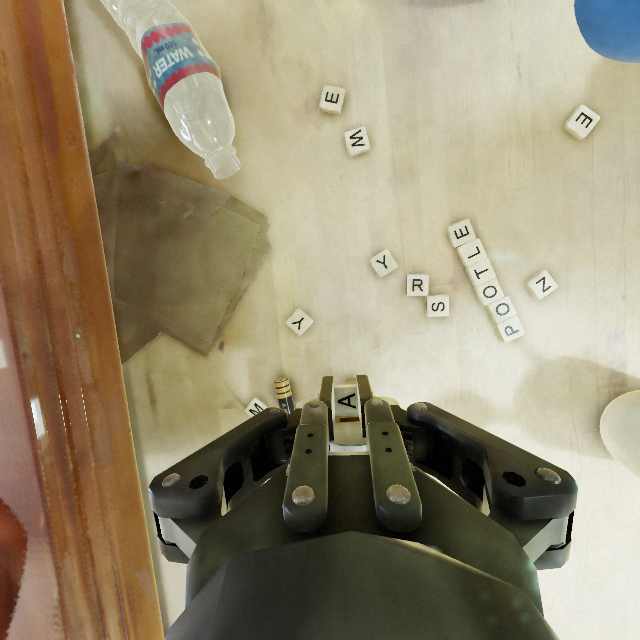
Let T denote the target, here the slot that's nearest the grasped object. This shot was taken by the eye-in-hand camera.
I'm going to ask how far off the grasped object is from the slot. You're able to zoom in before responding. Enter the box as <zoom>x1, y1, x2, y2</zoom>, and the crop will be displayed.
<zoom>310, 370, 410, 470</zoom>
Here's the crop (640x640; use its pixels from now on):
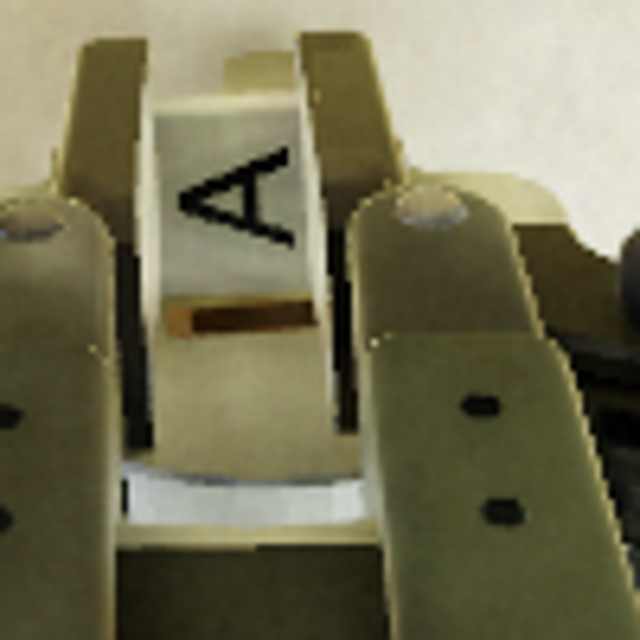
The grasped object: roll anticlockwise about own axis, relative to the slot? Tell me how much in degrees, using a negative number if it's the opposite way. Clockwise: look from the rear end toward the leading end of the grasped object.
1
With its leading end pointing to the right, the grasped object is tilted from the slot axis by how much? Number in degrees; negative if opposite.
-3
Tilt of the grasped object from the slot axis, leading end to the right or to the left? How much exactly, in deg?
left, 3°
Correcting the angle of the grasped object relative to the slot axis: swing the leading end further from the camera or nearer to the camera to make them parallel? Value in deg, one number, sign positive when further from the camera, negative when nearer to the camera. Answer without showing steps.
-1
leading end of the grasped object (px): [235, 287]
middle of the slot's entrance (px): [291, 314]
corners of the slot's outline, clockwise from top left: [190, 309], [389, 295], [395, 320], [190, 335]
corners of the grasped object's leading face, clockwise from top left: [140, 279], [329, 274], [333, 295], [139, 300]
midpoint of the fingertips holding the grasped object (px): [226, 125]
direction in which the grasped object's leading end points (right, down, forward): [0.06, 0.99, 0.10]
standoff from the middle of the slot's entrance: 3 mm
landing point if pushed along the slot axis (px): [238, 320]
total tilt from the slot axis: 3°
